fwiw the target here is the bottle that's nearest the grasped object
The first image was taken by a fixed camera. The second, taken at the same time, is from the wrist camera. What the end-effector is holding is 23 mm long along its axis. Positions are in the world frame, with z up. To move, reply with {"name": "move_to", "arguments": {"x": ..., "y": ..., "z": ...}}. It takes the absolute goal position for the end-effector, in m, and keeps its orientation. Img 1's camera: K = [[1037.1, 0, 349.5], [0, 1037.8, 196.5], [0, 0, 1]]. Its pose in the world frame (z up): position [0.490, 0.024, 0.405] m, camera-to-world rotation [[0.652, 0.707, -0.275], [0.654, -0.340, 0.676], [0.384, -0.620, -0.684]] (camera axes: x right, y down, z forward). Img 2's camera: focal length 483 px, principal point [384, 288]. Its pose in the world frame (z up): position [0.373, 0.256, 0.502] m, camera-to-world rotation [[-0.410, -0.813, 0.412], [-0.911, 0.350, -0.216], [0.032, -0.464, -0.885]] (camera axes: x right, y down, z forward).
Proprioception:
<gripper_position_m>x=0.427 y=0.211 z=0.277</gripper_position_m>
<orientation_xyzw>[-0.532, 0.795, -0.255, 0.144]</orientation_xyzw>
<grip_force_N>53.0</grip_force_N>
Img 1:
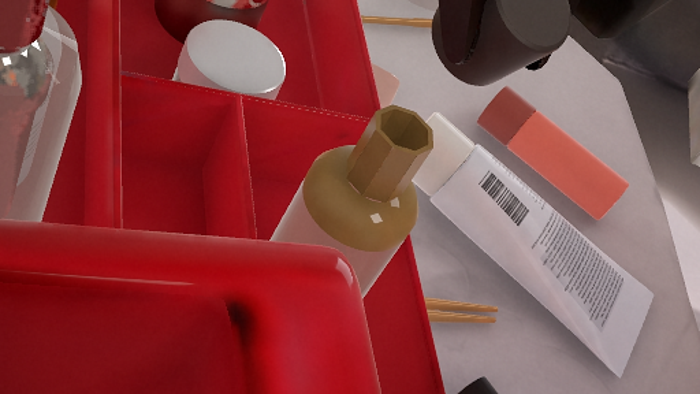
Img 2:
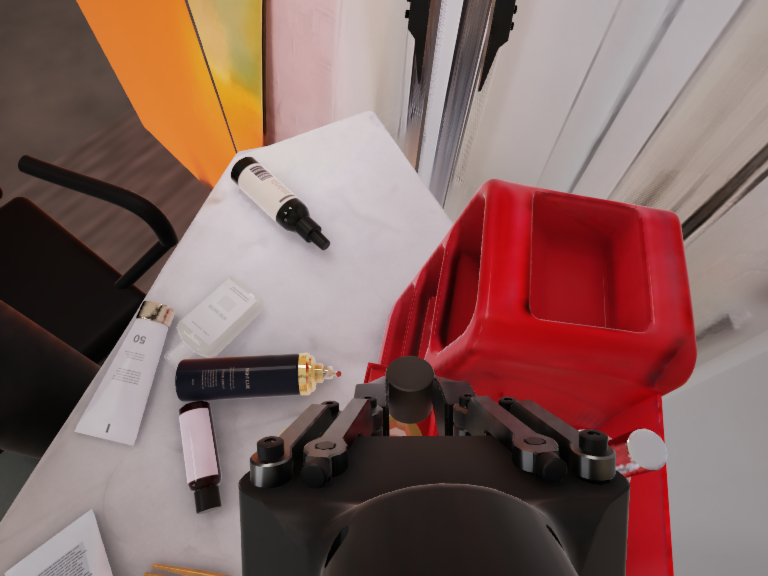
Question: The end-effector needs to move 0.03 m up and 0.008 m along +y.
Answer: {"name": "move_to", "arguments": {"x": 0.427, "y": 0.219, "z": 0.307}}
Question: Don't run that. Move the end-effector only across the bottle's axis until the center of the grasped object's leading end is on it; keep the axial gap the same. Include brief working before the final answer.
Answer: Now at x=0.427 y=0.211 z=0.277
Move by x=-0.004 y=0.006 z=0.000
x: 0.427 - 0.004 = 0.423
y: 0.211 + 0.006 = 0.217
z: 0.277 + 0.000 = 0.277
Answer: {"name": "move_to", "arguments": {"x": 0.423, "y": 0.217, "z": 0.277}}
